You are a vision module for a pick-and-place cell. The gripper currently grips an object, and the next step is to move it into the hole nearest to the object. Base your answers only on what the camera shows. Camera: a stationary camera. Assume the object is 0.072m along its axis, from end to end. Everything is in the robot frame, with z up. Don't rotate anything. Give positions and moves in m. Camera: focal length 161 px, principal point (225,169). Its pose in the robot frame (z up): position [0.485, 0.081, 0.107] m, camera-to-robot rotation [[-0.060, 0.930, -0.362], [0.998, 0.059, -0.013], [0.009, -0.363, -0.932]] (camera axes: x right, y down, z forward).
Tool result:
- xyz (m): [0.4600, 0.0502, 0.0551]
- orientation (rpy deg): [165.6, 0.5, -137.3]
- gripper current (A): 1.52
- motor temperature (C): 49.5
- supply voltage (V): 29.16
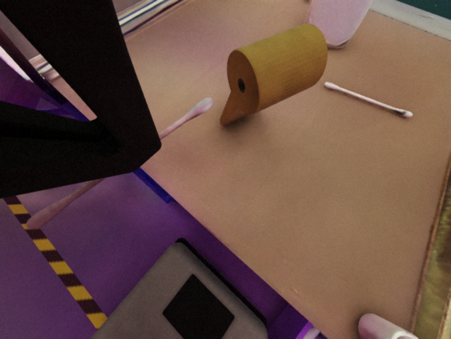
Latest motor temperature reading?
49.5 C
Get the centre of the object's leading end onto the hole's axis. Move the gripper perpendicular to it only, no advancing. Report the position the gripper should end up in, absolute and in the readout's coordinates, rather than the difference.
[0.4547, 0.0468, 0.0491]
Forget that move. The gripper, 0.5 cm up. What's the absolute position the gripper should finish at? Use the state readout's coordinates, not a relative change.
[0.4600, 0.0502, 0.0601]
